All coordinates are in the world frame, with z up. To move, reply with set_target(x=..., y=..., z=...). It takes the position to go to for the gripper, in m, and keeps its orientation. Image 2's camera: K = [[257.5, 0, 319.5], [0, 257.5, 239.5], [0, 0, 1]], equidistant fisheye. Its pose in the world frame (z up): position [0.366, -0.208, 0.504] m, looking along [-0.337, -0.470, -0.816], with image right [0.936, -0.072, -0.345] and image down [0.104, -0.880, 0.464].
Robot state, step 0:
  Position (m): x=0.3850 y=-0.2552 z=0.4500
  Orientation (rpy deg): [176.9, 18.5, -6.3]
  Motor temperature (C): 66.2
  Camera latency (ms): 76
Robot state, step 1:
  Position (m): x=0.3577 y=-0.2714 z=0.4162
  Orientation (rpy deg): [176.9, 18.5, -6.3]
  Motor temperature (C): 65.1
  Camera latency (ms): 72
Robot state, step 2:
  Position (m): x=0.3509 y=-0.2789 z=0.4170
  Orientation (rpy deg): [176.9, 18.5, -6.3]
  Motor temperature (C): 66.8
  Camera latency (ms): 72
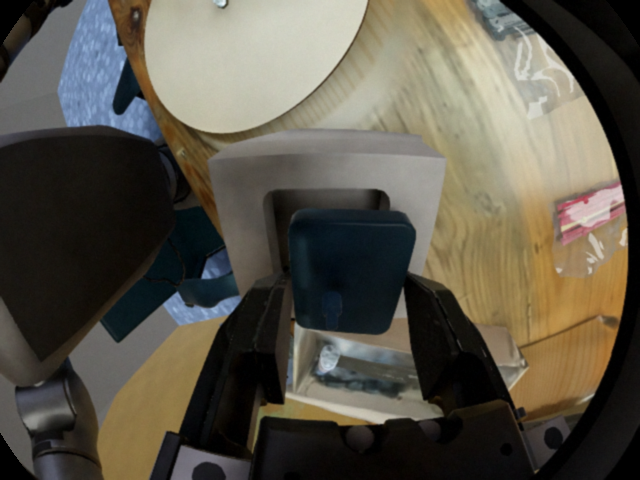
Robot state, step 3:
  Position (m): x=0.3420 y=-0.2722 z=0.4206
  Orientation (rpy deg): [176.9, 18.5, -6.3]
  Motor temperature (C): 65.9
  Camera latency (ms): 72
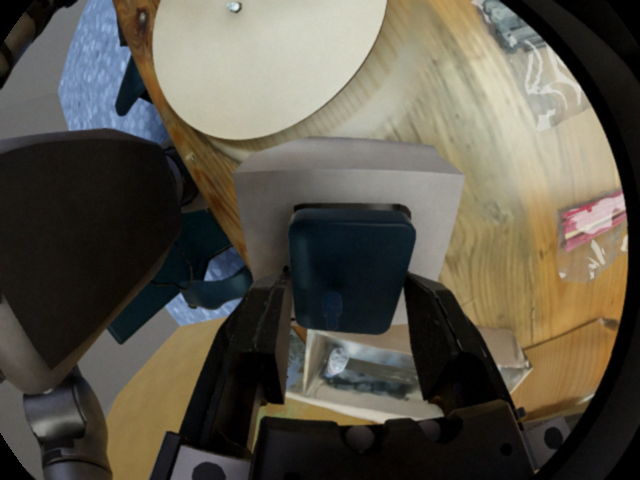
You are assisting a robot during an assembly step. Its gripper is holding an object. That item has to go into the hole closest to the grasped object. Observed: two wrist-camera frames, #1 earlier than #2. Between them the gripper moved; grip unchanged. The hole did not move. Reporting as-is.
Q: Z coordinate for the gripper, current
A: 0.4206
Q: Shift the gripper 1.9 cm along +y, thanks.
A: set_target(x=0.3420, y=-0.2532, z=0.4206)
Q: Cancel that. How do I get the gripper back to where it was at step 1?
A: set_target(x=0.3577, y=-0.2714, z=0.4162)
